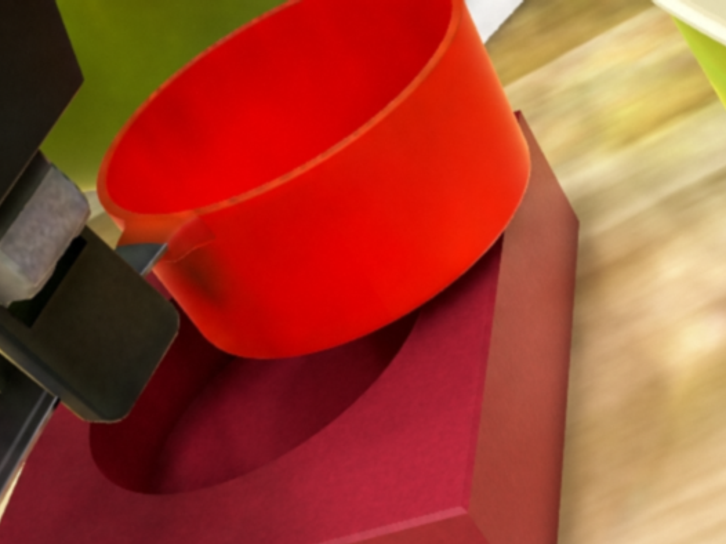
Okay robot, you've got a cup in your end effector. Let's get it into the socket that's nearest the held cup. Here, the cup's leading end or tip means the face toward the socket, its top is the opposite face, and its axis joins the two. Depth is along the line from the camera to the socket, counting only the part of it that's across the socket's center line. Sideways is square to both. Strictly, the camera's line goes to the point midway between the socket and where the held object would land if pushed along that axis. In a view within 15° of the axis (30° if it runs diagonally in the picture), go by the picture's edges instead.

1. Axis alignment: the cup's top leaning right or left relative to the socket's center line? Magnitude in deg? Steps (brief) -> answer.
Leading end at (362, 235)
30 mm back along its center line: (285, 105)
If it were straight, that would be at (281, 109)
The difference has a component of 5.5 px right
At about 5.62 px/mm, that's 5.5 / 5.62 = 1.0 mm
Its top leans asin(1.0 / 30) = 2° that way, so its leading end points left
Answer: right, 2°
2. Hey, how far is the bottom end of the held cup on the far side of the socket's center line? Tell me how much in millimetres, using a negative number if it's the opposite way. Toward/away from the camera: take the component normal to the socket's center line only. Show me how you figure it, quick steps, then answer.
Leading end at (362, 235), socket at (254, 344)
Gap along the axis ≈ 2.5 mm
Pushed straight in, it lands at (368, 245)
Its miss has a component of 17.1 px away from the camera
Scale that way ≈ 2.61 px/mm
Offset = 17.1 / 2.61 = 6.6 mm
Answer: 6.6
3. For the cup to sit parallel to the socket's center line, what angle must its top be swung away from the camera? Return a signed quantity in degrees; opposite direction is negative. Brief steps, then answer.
Leading end at (362, 235)
30 mm back along its center line: (285, 105)
If it were straight, that would be at (281, 109)
The difference has a component of 1.3 px away from the camera
At about 2.26 px/mm, that's 1.3 / 2.26 = 0.6 mm
Its top leans asin(0.6 / 30) = 1° that way, so its leading end points toward the camera
Answer: -1
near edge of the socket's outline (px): (308, 439)
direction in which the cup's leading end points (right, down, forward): [0.44, 0.71, 0.55]
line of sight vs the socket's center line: 60°
